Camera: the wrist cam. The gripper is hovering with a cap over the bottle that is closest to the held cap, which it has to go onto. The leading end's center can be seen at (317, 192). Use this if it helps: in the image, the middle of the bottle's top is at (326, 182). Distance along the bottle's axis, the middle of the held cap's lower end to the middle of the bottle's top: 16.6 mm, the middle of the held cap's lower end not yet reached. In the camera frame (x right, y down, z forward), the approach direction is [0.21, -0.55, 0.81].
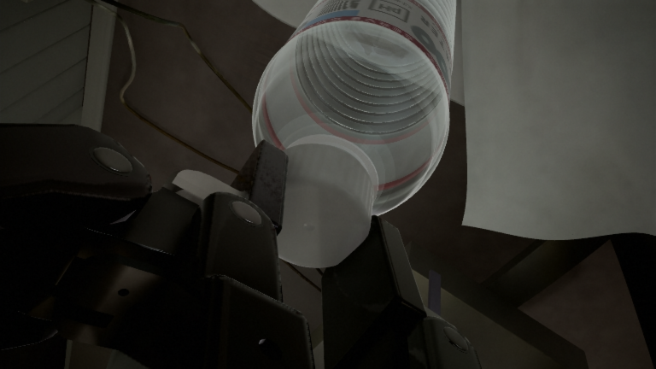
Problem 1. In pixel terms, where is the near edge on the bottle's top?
(342, 140)

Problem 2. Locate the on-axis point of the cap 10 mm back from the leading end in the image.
(310, 218)

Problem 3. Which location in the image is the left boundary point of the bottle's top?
(277, 163)

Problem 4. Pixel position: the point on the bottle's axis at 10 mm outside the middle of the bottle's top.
(318, 203)

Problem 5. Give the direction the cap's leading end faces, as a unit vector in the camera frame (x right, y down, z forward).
[0.12, -0.58, 0.80]

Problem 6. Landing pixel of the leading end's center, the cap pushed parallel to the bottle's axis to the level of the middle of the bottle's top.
(331, 157)

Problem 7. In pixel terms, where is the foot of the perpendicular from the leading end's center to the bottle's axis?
(312, 218)

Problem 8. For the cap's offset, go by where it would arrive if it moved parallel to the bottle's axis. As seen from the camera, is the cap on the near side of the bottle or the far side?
near

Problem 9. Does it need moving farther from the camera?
Yes.

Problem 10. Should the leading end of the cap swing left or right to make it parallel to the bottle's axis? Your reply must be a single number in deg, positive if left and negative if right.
-5

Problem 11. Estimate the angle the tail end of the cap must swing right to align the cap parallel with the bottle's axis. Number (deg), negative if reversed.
-5
